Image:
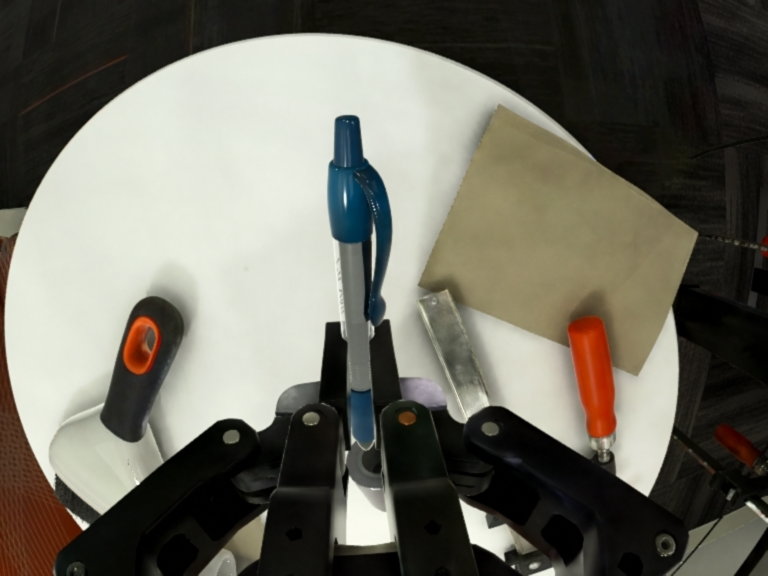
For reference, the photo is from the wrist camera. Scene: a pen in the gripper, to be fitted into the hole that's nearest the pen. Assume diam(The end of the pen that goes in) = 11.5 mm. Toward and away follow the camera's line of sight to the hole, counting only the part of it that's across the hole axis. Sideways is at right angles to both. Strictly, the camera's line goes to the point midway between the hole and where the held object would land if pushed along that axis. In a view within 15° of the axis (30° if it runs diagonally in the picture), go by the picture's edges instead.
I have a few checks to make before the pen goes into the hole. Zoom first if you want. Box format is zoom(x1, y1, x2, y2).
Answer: zoom(330, 380, 450, 500)
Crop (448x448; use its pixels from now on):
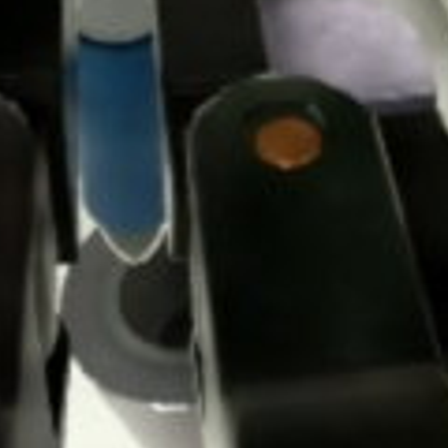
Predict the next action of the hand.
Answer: Tilt the pen's tail end 11° left and 10° to the far side, pivoting on its leading end. Move the pen 2.9 mm right and 3.7 mm to the near side. Then slide it straight in.
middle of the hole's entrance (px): (184,289)
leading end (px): (135,248)
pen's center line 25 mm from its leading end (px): (128,152)
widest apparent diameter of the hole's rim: 137 px
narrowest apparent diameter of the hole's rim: 115 px
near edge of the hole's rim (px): (213,340)
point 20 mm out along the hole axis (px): (142,212)
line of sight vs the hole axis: 31°
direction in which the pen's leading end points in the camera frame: [-0.01, 0.76, 0.66]
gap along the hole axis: 8.1 mm
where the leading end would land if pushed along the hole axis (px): (152,278)
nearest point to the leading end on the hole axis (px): (168,259)
